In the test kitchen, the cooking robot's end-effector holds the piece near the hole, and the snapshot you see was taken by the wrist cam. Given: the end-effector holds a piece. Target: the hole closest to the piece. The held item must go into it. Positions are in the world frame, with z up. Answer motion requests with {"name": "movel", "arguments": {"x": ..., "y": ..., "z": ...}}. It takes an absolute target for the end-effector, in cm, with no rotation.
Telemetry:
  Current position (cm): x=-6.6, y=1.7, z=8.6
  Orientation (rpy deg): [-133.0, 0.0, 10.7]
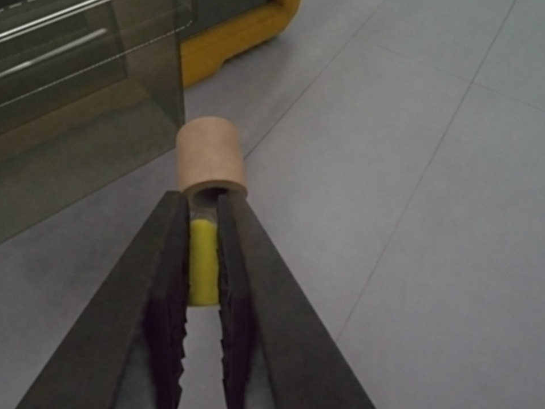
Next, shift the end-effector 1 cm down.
{"name": "movel", "arguments": {"x": -6.6, "y": 1.7, "z": 7.6}}
